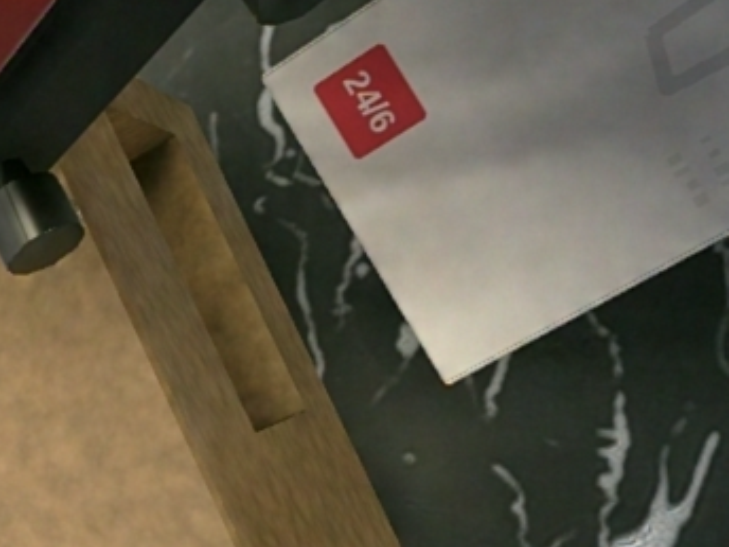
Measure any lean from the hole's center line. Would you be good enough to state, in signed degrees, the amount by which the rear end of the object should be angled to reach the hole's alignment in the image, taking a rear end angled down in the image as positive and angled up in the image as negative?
+4.1°

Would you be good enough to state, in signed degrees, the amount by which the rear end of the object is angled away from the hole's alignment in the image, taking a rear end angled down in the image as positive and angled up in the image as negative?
-4.1°

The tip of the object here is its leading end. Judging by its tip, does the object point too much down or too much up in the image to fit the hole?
down

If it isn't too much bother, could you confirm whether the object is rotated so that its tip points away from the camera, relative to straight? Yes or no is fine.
No

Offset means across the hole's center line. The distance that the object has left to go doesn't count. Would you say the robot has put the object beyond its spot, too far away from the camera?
Yes

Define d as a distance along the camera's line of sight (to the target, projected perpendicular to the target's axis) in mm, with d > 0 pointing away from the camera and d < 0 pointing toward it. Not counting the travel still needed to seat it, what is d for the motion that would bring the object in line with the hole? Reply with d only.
-8.3

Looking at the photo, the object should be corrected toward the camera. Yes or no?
Yes

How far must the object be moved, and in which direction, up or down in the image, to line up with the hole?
6.8 mm up
